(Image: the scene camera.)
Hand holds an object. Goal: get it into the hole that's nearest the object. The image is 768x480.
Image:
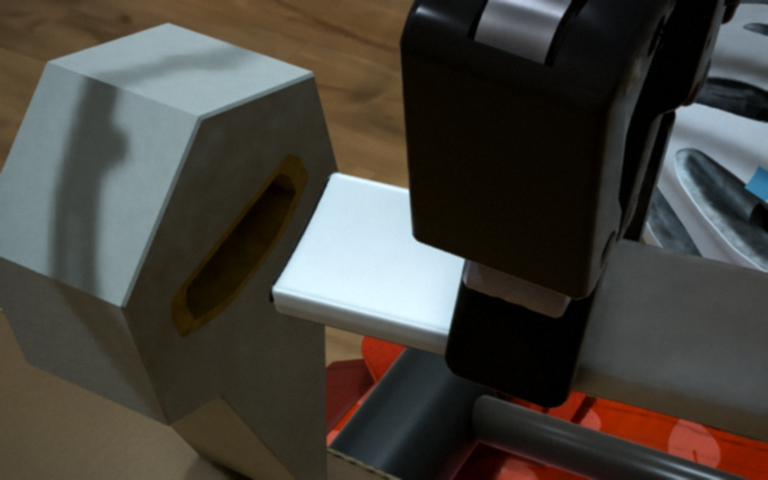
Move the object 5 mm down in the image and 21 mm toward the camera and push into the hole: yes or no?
No. That move goes the wrong way. Swing the object's back end 7° down in the image and 9° toward the camera, pivoting on its leading end. Move the object 5 mm down in the image and 21 mm away from the camera. Then guide it straight in.

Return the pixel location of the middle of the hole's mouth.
(243, 249)

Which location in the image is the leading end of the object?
(302, 240)

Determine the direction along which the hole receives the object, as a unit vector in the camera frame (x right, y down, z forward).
[-0.84, -0.31, 0.44]

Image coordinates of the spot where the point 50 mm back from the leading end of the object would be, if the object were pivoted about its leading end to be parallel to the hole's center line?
(549, 335)

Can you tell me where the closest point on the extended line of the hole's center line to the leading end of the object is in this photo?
(341, 287)

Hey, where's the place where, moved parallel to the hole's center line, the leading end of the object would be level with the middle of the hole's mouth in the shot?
(200, 201)

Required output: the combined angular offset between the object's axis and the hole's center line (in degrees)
12°
